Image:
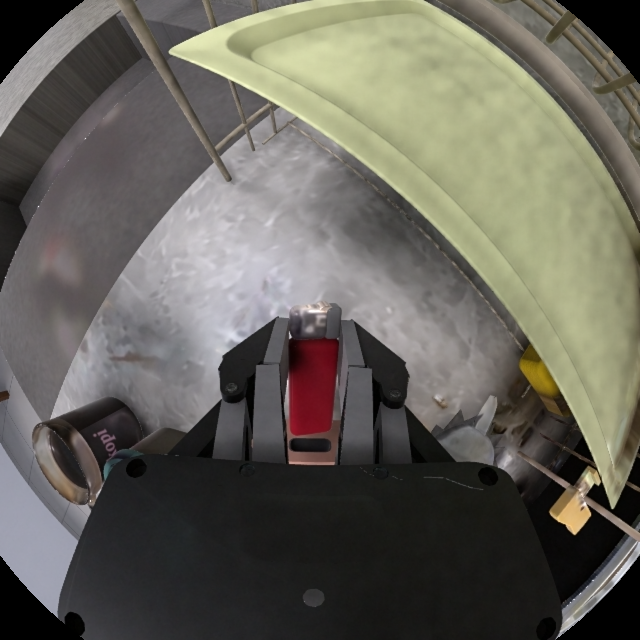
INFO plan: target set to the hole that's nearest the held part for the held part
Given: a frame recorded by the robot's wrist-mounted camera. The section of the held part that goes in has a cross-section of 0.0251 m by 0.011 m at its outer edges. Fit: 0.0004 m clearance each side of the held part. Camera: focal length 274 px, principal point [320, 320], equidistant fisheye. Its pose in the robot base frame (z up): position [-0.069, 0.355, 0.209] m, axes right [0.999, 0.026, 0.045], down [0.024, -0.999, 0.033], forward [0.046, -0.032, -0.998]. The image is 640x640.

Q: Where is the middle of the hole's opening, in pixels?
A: [309, 445]
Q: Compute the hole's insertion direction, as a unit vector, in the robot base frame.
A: [0.00, -0.94, -0.35]
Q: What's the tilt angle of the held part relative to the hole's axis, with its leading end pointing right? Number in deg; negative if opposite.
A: -1
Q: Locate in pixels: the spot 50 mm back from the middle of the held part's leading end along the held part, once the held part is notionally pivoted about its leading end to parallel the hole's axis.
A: [312, 359]
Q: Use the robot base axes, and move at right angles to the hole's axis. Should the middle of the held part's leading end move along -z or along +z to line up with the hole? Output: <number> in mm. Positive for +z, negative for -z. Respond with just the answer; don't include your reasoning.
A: -6
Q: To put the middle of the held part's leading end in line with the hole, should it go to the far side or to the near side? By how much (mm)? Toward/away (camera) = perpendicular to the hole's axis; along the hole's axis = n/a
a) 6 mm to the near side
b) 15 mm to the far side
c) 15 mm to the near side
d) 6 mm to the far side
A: d
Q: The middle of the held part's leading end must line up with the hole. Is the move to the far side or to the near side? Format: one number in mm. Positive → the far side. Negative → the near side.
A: 6
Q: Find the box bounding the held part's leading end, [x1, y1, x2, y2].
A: [290, 423, 329, 437]
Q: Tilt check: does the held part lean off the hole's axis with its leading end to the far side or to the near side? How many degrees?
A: Near side, 1°
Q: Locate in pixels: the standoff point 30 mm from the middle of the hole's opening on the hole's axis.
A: [310, 412]
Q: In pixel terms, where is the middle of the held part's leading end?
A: [310, 430]
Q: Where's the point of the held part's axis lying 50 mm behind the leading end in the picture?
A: [313, 359]
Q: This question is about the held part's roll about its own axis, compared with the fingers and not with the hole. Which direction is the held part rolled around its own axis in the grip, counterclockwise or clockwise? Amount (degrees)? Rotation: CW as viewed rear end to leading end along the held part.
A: Counterclockwise, 13°
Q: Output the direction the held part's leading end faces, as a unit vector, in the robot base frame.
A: [-0.01, -0.94, -0.34]
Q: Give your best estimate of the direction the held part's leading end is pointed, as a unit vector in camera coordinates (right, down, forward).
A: [-0.05, 0.93, 0.37]
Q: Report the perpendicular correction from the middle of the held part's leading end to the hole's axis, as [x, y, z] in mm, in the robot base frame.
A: [0.1, 2.2, -5.9]
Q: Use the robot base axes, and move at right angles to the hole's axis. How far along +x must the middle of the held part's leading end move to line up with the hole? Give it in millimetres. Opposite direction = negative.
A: 0
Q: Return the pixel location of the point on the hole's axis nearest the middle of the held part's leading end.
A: [310, 423]
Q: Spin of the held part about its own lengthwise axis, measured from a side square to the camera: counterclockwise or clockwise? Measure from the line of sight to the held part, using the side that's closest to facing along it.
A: Counterclockwise
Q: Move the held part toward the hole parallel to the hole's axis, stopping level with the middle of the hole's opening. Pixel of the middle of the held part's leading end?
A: [309, 452]
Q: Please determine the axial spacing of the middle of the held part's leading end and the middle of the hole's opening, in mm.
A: 21 mm
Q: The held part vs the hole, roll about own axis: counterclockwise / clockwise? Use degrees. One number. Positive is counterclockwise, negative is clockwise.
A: 12
